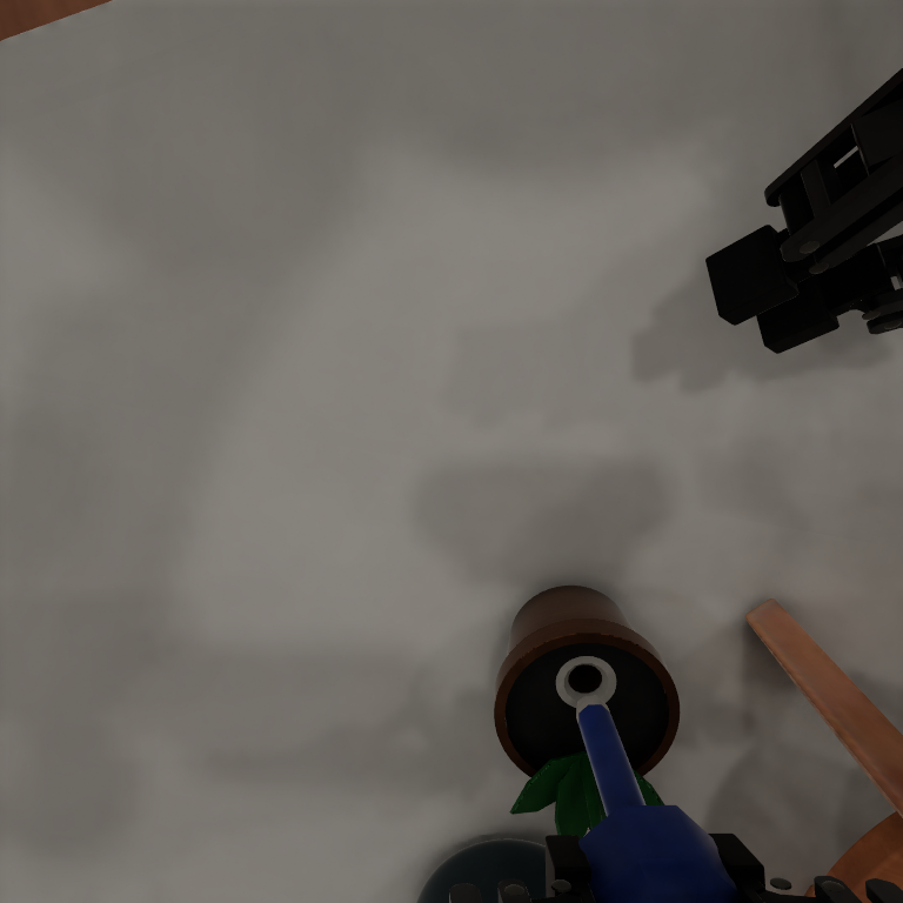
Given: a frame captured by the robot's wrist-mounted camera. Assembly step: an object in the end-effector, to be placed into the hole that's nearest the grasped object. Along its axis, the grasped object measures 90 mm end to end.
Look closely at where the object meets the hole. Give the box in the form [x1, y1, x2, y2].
[480, 580, 680, 780]
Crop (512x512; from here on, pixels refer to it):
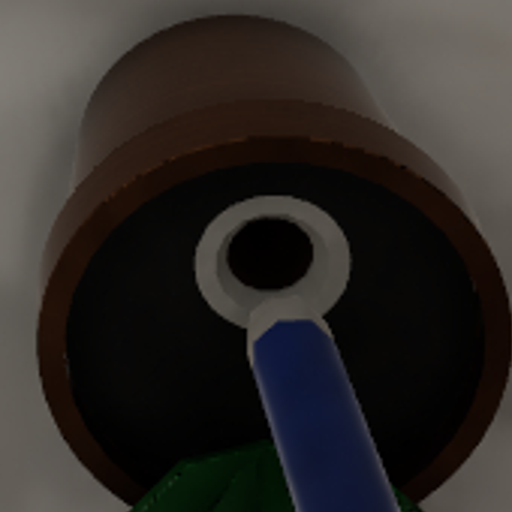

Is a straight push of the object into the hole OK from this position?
No. Tilt the object's tail end 4° left, pivoting on its leading end. Move the object 7.3 mm farther from the camera. Then push it straight in.

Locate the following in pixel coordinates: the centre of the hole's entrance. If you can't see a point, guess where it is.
(272, 264)

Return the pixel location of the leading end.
(282, 324)

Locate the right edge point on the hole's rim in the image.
(325, 254)

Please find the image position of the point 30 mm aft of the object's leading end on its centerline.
(335, 475)

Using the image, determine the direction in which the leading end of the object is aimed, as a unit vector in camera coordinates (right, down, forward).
[-0.01, -0.22, 0.97]

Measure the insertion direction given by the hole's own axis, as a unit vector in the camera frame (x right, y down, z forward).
[0.04, -0.26, 0.97]

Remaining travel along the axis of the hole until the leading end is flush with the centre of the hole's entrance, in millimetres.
24.2 mm

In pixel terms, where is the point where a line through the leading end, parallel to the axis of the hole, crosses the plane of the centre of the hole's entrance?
(258, 221)

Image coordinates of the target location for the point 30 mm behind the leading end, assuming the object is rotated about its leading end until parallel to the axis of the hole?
(320, 484)

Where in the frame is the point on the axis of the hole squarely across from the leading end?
(298, 371)
